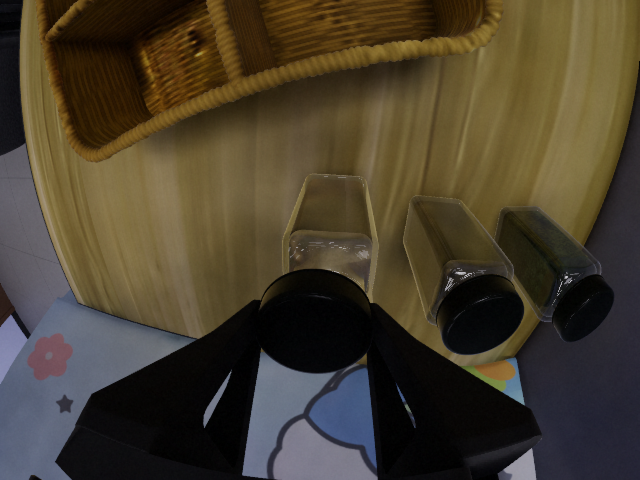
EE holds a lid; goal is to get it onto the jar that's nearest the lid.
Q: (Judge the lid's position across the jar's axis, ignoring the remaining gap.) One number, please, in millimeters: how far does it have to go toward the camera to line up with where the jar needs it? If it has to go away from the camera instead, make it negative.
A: +1.0 mm
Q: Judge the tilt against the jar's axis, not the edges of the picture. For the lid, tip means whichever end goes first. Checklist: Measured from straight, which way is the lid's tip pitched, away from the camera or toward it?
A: The tip is pitched 4.8° away from the camera.
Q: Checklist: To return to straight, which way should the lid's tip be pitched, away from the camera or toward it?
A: The tip should be pitched 4.8° toward the camera.
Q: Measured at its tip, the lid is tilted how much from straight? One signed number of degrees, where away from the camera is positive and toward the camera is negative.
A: +4.8°
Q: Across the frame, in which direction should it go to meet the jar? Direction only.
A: right
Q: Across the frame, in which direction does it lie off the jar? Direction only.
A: left
